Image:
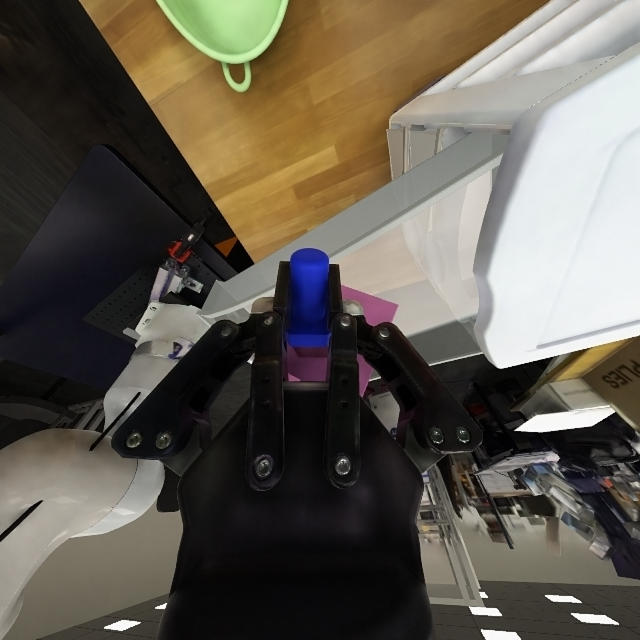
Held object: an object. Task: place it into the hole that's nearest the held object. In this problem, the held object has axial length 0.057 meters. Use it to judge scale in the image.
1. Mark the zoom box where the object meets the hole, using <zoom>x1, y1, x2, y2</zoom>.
<zoom>180, 210, 410, 440</zoom>
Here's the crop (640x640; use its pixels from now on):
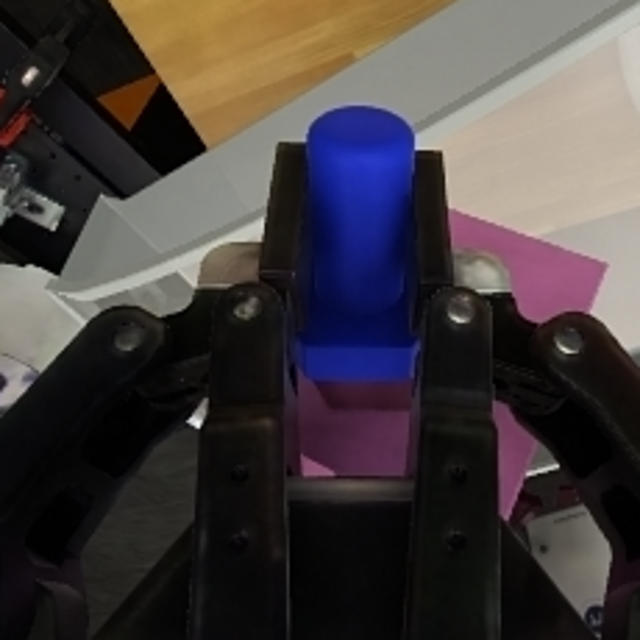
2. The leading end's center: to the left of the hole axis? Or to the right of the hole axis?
left
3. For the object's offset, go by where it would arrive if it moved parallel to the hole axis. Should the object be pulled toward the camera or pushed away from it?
pushed
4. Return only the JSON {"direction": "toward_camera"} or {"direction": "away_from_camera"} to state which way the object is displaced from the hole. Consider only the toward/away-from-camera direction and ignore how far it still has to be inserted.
{"direction": "toward_camera"}
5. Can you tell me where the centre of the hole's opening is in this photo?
(373,353)
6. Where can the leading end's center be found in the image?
(358,318)
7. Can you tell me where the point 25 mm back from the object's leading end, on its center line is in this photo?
(359,247)
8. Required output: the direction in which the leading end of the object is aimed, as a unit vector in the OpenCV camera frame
[-0.05, 0.71, 0.71]
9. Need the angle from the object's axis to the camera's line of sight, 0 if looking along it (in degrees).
44°
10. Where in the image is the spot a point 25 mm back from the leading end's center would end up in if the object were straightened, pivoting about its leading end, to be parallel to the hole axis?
(359,248)
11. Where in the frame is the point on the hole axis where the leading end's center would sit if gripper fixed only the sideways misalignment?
(376,291)
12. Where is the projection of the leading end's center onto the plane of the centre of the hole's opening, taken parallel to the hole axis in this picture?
(357,379)
